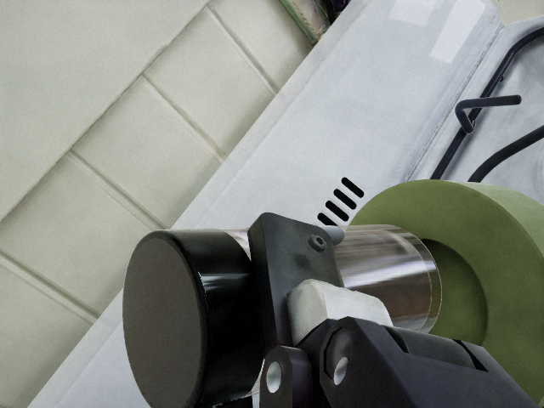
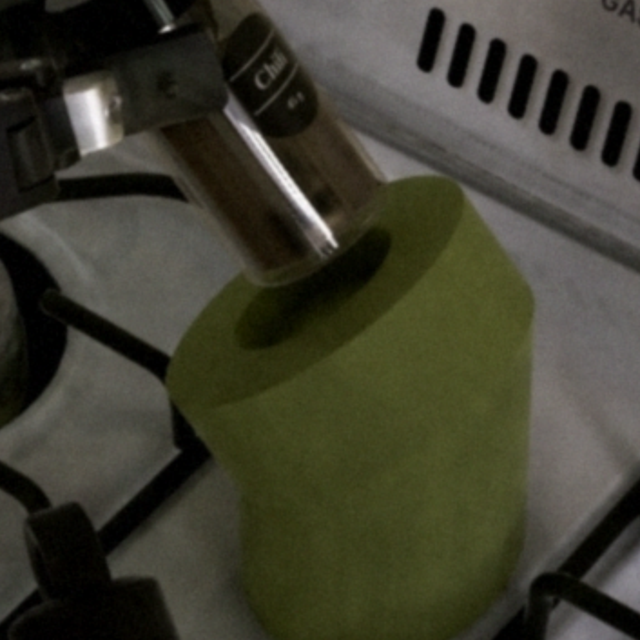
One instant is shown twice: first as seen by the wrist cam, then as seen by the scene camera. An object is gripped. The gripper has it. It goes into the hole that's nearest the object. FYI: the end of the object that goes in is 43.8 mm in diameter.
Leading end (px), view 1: x=390, y=284
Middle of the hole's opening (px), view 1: x=422, y=304
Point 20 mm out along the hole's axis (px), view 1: x=388, y=312
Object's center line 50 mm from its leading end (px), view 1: x=286, y=301
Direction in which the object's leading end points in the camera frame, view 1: [0.77, 0.01, 0.64]
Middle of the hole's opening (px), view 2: x=311, y=287
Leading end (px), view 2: x=321, y=235
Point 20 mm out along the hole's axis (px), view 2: x=268, y=228
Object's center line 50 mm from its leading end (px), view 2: x=210, y=84
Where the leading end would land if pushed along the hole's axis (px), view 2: x=344, y=267
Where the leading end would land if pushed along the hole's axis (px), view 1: x=407, y=281
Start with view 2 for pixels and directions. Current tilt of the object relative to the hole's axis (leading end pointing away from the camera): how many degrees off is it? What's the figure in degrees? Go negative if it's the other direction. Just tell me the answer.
0.2
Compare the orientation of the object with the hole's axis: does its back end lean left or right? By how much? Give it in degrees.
Left, 0.4°
